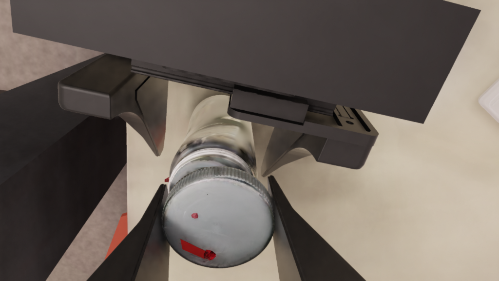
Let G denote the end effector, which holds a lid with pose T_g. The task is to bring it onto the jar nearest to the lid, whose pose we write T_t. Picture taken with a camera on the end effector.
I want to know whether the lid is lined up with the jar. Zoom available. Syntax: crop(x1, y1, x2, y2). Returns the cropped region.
crop(120, 81, 320, 281)
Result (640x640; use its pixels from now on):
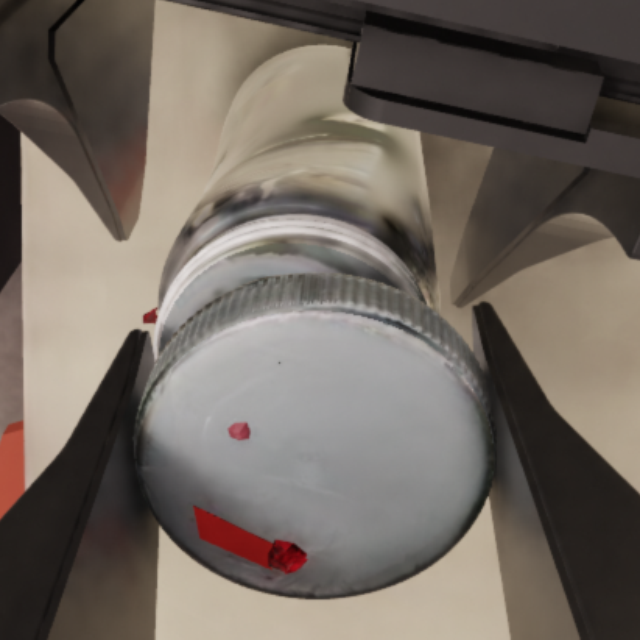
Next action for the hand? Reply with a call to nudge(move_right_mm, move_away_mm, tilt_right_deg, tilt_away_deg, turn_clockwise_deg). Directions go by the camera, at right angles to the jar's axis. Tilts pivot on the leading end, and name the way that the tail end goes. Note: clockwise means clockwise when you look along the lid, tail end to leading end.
nudge(-4.9, -0.9, 0, -2, 0)
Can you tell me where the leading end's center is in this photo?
(319, 421)
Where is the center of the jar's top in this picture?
(294, 364)
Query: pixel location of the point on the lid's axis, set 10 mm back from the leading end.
(316, 464)
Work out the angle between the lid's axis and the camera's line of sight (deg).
37
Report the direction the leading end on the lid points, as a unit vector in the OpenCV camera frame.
[-0.03, -0.41, 0.91]
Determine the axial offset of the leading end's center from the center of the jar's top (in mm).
14.2
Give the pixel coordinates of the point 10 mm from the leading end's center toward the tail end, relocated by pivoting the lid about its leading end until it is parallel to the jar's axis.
(316, 462)
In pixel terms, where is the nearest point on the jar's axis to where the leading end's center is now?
(287, 414)
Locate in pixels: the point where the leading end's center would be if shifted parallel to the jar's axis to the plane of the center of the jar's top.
(323, 371)
